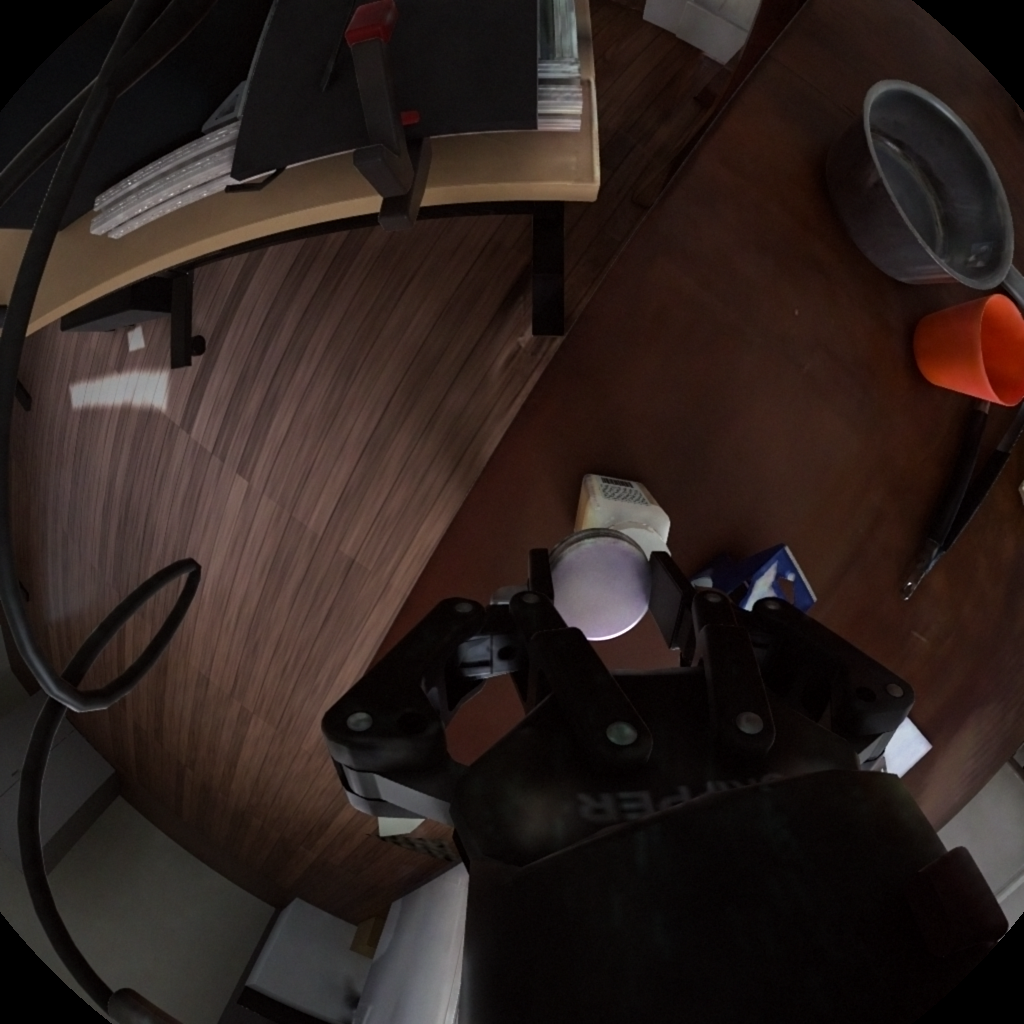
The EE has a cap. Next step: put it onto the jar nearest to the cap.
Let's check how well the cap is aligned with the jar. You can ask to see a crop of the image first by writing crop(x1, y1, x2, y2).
crop(400, 420, 700, 720)
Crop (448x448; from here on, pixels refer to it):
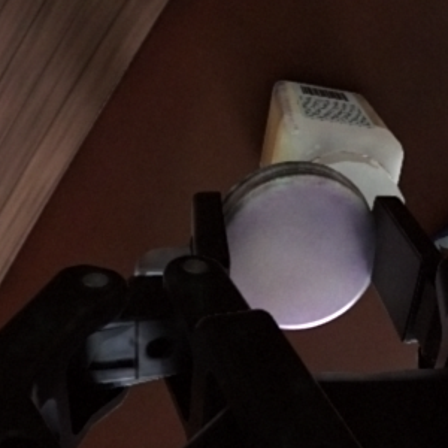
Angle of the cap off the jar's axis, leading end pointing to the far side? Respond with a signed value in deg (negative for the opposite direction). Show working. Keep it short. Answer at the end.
Leading end at (292, 240)
10 mm back along its center line: (298, 255)
If it were straight, that would be at (294, 257)
The difference has a component of 0.4 px to the near side
At about 3.55 px/mm, that's 0.4 / 3.55 = 0.1 mm
Its back end leans asin(0.1 / 10) = 1° that way, so its leading end points to the far side
Final answer: 1
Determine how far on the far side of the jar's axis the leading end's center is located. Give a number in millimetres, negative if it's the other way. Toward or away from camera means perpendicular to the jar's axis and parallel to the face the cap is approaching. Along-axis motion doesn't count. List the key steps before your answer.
Leading end at (292, 240), jar at (344, 221)
Gap along the axis ≈ 26.0 mm
Pushed straight on, it lands at (286, 204)
Its miss has a component of 32.5 px to the near side
Scale that way ≈ 3.03 px/mm
Offset = 32.5 / 3.03 = 10.7 mm
Final answer: -10.7
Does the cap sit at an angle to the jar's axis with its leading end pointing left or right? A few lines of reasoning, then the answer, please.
Leading end at (292, 240)
10 mm back along its center line: (298, 255)
If it were straight, that would be at (294, 257)
The difference has a component of 3.8 px right
At about 3.98 px/mm, that's 3.8 / 3.98 = 1.0 mm
Its back end leans asin(1.0 / 10) = 6° that way, so its leading end points left
Final answer: left
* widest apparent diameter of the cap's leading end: 168 px
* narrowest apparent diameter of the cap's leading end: 150 px
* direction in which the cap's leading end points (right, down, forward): [0.02, -0.23, 0.97]
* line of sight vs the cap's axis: 24 deg
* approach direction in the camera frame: [0.10, -0.27, 0.96]
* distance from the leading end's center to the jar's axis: 19.1 mm
